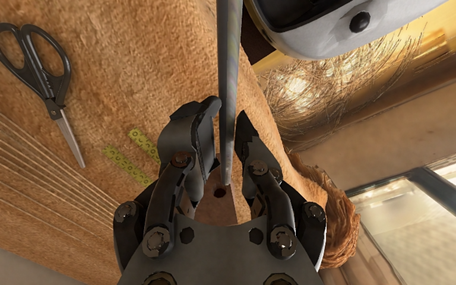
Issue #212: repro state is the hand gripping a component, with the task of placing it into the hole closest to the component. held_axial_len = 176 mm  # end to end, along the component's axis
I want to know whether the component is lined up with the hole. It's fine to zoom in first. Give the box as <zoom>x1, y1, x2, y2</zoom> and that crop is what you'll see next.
<zoom>170, 130, 270, 230</zoom>
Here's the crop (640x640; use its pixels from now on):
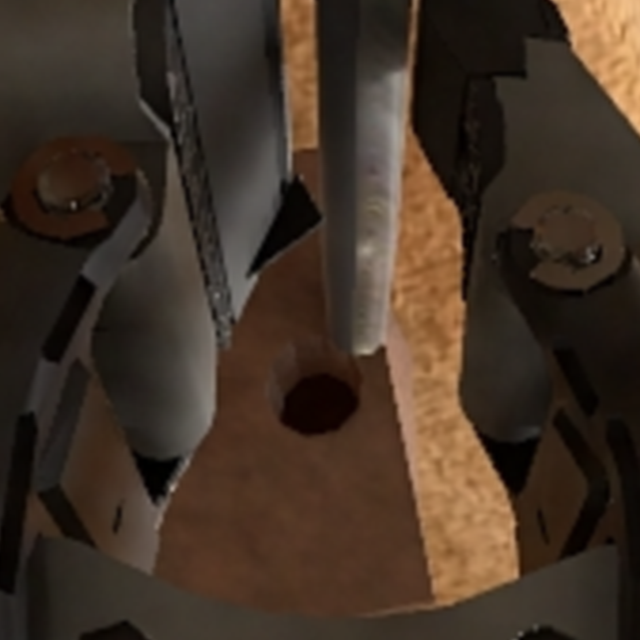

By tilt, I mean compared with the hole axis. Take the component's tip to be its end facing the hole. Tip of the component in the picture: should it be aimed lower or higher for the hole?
higher

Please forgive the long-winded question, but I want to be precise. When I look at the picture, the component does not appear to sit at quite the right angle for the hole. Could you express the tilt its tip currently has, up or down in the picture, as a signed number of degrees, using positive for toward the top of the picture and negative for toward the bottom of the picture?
-18.7°
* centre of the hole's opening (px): [314, 385]

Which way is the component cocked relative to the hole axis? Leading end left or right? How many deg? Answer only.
left, 0.7°
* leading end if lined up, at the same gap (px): [313, 381]
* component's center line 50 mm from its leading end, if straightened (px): [356, 242]

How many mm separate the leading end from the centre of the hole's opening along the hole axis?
Hard to tell from nearly end-on: probably 0 to 14 mm. A side view would help.
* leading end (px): [357, 329]
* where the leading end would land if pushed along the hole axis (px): [357, 334]

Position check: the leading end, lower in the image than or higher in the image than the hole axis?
higher

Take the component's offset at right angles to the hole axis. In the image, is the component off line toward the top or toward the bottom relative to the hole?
Toward the top
